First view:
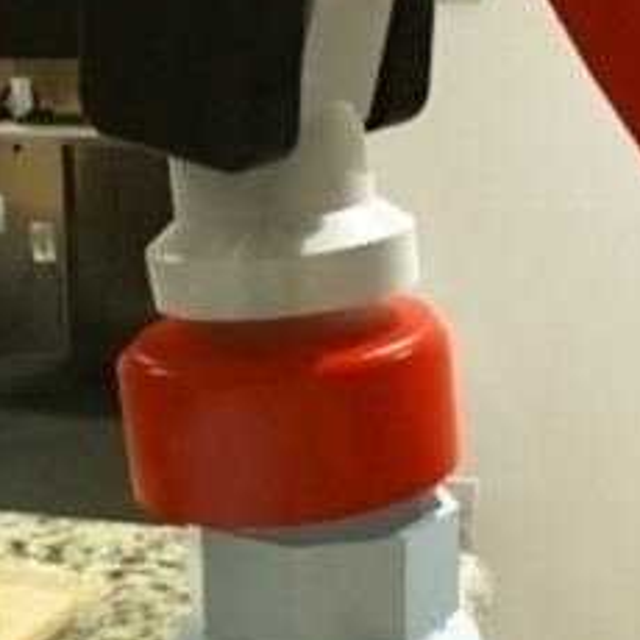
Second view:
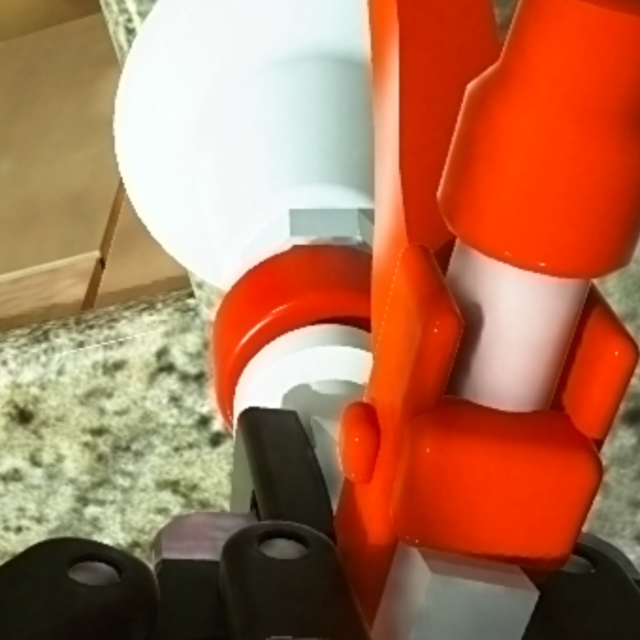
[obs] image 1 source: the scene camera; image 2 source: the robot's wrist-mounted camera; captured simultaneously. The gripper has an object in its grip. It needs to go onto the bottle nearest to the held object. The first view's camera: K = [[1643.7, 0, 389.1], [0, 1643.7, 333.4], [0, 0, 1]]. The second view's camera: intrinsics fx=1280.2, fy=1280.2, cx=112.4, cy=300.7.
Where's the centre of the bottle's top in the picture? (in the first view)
(321, 500)
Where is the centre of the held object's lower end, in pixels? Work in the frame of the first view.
(298, 467)
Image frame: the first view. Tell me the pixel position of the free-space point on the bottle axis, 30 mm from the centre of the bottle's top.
(317, 201)
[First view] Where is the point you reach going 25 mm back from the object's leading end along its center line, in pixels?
(269, 225)
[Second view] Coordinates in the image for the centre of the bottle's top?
(323, 311)
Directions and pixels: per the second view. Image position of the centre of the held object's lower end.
(317, 337)
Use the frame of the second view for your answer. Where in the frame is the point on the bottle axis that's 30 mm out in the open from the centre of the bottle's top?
(331, 410)
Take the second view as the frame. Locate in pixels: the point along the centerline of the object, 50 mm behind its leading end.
(359, 552)
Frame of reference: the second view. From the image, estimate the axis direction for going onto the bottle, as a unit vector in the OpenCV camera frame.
[0.11, -0.44, 0.89]
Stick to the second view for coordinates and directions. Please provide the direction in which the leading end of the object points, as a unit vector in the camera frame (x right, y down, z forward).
[0.03, -0.50, 0.86]
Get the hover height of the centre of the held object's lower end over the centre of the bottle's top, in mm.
2.6 mm
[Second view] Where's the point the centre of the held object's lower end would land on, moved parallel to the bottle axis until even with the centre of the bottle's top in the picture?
(316, 329)
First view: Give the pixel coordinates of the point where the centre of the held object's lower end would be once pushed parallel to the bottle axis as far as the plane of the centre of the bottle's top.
(298, 492)
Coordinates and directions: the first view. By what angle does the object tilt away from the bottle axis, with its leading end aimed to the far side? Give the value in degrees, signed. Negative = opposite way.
1
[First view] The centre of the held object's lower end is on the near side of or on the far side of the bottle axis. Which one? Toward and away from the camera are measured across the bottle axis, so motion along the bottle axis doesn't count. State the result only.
far side
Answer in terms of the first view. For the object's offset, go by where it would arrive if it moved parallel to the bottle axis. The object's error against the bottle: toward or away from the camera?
Away
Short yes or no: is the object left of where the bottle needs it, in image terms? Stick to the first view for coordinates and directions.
Yes
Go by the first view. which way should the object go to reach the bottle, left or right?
right
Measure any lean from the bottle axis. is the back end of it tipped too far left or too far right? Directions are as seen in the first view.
left
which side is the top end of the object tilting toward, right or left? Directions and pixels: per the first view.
left
